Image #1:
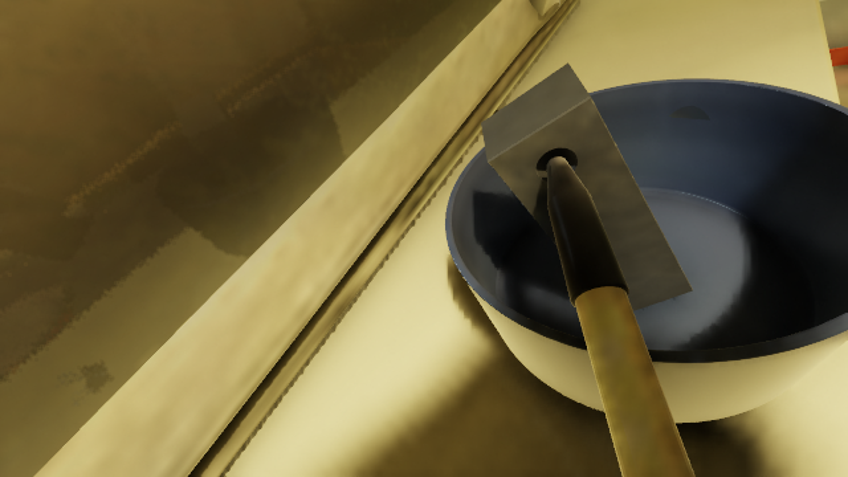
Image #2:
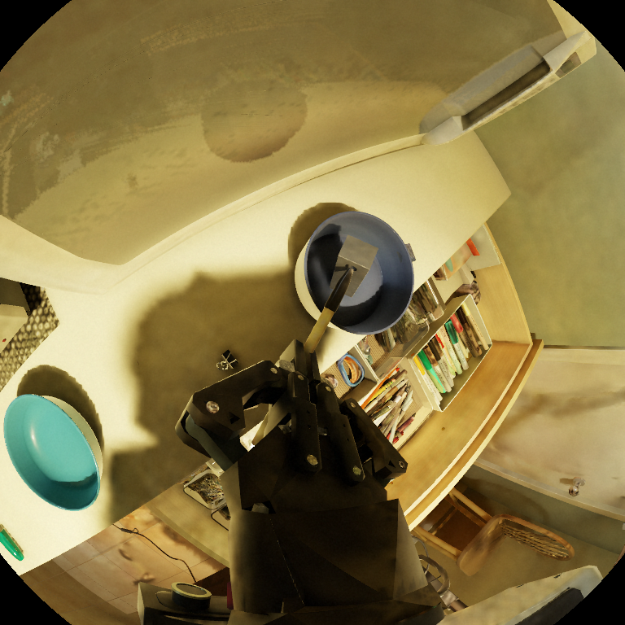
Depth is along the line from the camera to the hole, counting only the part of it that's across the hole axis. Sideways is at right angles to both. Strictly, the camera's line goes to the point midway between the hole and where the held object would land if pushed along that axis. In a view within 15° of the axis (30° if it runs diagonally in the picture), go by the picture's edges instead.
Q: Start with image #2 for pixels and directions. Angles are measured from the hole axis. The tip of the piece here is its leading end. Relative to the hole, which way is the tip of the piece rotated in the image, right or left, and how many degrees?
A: Right, 4 degrees
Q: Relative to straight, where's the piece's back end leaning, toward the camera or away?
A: It's leaning away from the camera.
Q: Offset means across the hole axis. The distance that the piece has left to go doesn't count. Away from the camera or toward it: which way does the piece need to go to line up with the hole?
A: away
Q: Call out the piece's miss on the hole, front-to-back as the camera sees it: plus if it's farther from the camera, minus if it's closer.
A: -2 mm
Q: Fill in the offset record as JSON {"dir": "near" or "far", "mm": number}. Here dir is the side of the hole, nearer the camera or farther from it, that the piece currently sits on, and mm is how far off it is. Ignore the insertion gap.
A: {"dir": "near", "mm": 2}
